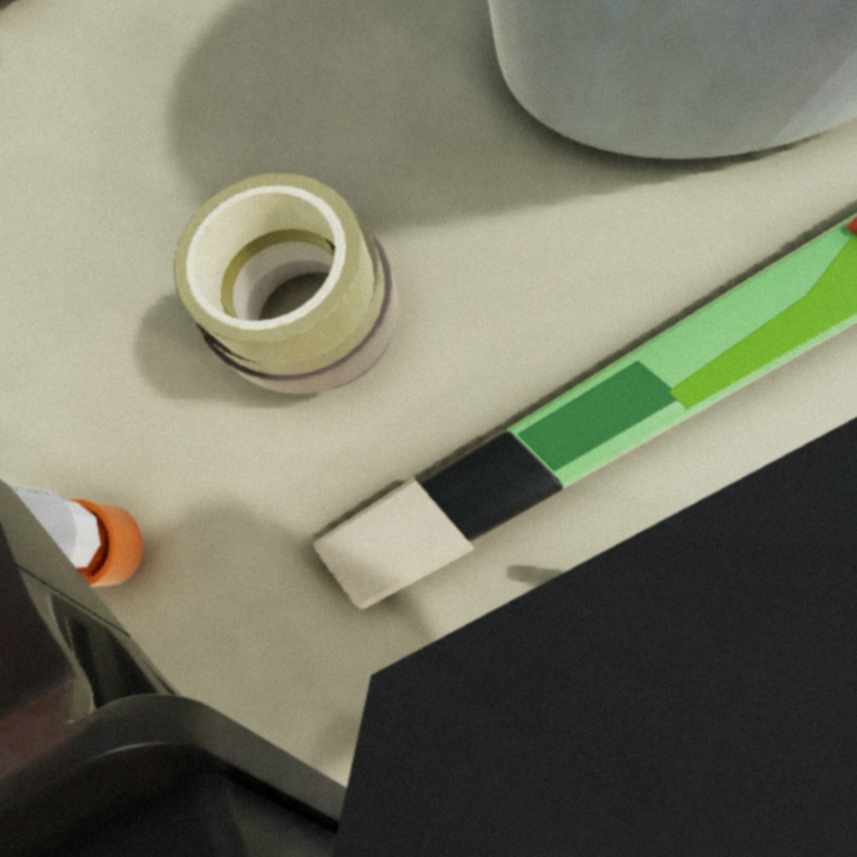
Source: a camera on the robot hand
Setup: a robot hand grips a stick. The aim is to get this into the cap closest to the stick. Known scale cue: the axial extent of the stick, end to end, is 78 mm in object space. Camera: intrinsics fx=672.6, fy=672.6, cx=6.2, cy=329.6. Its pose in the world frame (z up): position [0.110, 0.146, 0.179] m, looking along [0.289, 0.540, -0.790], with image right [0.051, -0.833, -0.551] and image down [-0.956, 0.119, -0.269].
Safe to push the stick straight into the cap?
No. Shift the stick 1.5 mm toward the bottom of the picture. Then guide it straight in.
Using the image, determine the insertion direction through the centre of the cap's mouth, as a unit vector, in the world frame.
[0.00, 0.00, -1.00]
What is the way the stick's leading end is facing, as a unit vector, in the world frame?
[0.00, 0.01, -1.00]
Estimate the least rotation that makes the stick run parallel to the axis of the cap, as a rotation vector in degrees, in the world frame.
[-1, 0, 0]
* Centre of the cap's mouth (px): (76, 542)
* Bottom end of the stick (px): (70, 536)
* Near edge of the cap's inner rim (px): (109, 544)
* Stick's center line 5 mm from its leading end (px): (60, 535)
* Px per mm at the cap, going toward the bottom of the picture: 4.1
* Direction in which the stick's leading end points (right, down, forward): [0.54, 0.27, 0.80]
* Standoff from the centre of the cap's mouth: 2.5 mm
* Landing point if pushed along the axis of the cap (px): (75, 536)
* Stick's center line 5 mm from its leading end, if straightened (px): (60, 535)
